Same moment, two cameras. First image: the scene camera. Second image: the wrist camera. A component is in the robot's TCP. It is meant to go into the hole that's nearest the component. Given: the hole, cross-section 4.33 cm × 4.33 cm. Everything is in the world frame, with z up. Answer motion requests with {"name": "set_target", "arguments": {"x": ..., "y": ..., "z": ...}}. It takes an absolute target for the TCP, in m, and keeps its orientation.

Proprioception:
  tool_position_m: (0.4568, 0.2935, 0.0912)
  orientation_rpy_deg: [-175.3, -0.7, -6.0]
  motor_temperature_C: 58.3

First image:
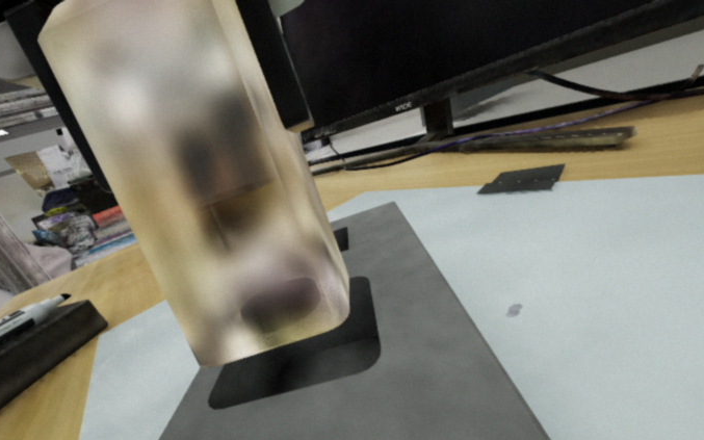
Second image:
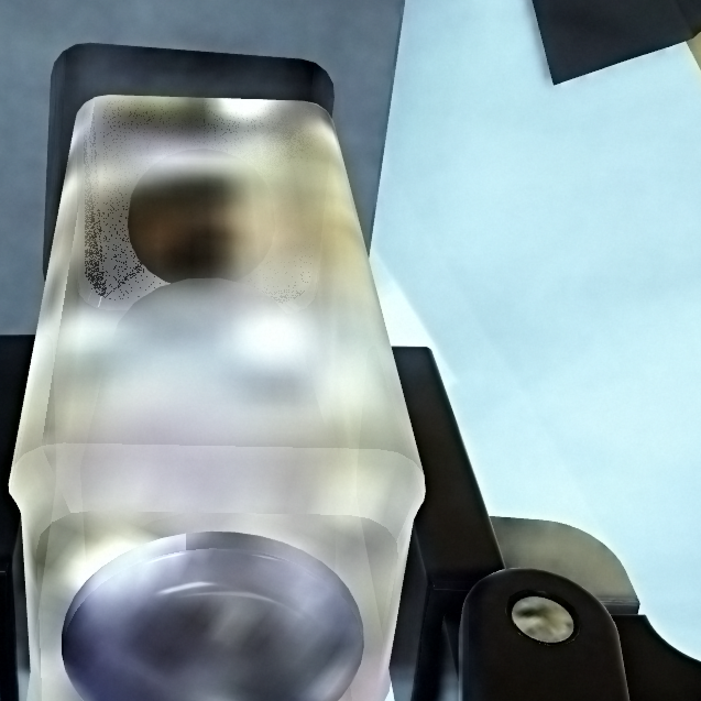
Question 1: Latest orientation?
[-175.3, -0.7, -6.0]
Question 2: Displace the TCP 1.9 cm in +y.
{"name": "set_target", "arguments": {"x": 0.4568, "y": 0.3125, "z": 0.0912}}
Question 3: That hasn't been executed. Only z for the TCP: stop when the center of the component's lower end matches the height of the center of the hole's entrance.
{"name": "set_target", "arguments": {"x": 0.4568, "y": 0.2935, "z": 0.0864}}
